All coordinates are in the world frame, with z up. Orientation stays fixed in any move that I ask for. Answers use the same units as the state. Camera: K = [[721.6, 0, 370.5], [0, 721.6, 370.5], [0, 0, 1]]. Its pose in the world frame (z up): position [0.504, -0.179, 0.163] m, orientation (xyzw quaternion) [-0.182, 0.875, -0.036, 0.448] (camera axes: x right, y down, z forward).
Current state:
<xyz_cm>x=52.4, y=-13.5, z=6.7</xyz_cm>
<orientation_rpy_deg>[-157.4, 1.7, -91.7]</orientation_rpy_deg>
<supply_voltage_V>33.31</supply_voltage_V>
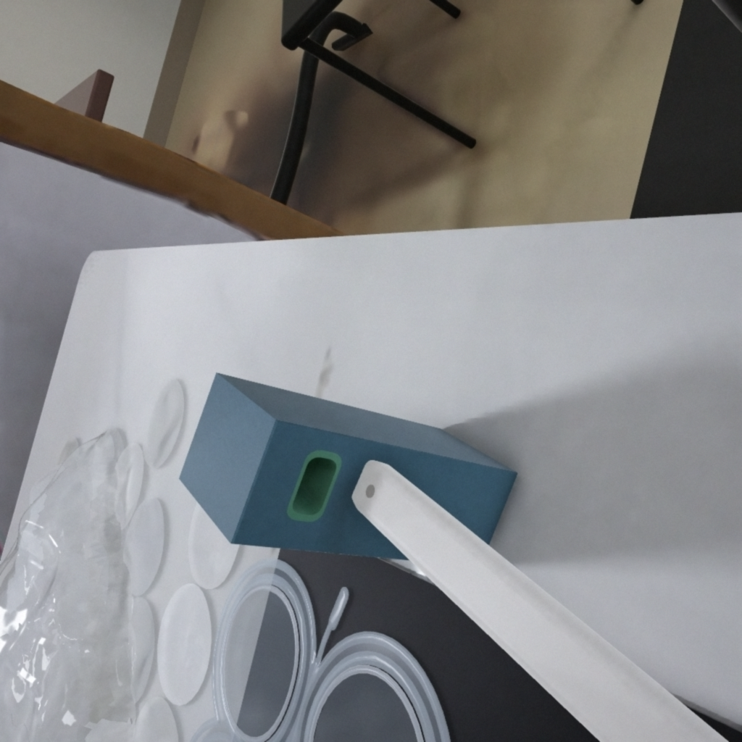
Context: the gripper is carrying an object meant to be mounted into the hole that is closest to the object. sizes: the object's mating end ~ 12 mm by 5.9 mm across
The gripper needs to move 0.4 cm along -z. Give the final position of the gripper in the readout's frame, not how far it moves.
x=52.4, y=-13.5, z=6.3
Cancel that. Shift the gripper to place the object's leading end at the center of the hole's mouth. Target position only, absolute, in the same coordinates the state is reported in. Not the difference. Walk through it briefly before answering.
Now at x=52.4, y=-13.5, z=6.7
Move by x=0.9, y=0.7, z=0.6
x: 52.4 + 0.9 = 53.3
y: -13.5 + 0.7 = -12.8
z: 6.7 + 0.6 = 7.3
Final answer: x=53.3, y=-12.8, z=7.3
